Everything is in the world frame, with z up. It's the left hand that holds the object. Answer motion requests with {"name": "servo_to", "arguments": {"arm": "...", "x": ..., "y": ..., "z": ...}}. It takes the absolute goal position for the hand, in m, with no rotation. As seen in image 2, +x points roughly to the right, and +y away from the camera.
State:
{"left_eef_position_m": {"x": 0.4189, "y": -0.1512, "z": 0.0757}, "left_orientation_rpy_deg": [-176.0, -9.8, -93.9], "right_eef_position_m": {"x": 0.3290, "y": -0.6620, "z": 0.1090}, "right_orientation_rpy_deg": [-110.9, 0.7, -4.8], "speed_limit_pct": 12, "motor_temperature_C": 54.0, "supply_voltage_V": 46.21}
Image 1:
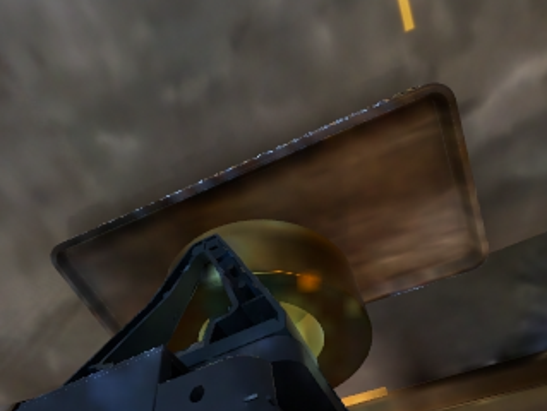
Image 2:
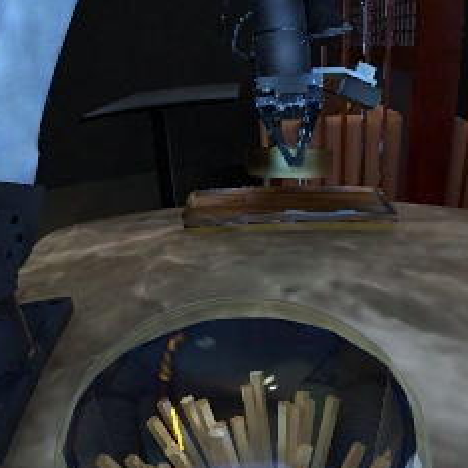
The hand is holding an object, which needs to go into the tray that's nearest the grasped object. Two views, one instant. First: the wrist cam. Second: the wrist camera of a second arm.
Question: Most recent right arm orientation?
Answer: [-110.9, 0.7, -4.8]
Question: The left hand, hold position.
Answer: {"name": "servo_to", "arguments": {"arm": "left", "x": 0.4189, "y": -0.1512, "z": 0.0757}}
